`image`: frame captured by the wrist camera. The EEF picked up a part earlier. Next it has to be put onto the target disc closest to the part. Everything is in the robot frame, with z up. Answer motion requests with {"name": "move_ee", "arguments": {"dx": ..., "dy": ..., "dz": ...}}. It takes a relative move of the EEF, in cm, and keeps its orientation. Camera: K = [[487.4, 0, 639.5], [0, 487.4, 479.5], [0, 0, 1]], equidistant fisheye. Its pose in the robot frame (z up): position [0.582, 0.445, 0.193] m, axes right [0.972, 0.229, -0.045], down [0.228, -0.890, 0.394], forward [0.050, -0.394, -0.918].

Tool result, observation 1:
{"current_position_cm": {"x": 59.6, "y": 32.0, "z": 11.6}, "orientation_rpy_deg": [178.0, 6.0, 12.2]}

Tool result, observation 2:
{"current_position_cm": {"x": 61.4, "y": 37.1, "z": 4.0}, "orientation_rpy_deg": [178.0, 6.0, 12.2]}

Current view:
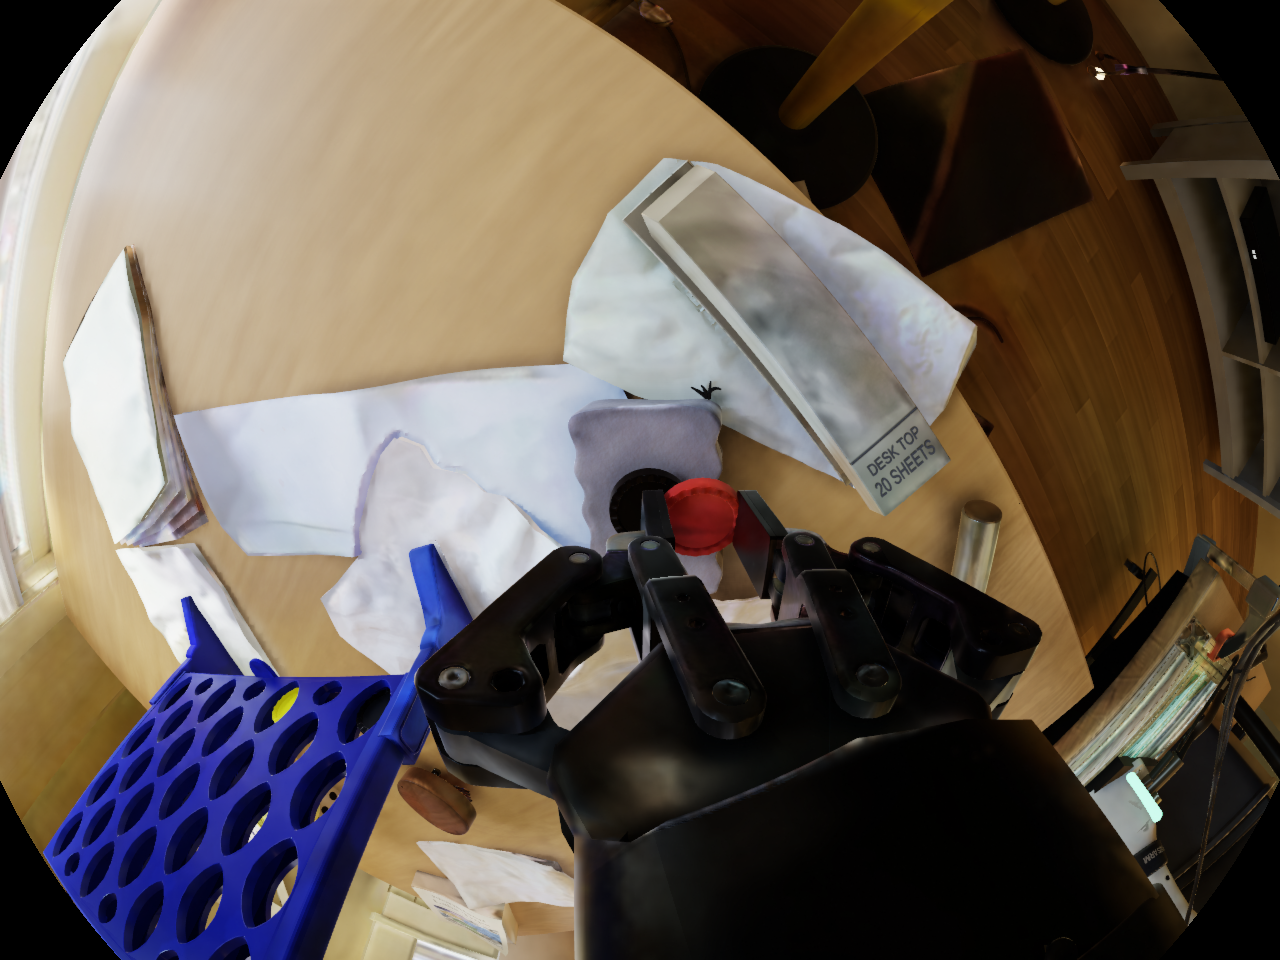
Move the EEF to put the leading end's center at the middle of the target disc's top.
{"name": "move_ee", "arguments": {"dx": -1.6, "dy": -0.7, "dz": -0.5}}
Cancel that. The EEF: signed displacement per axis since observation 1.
{"x": 1.8, "y": 5.1, "z": -7.6}
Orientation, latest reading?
[178.0, 6.0, 12.2]
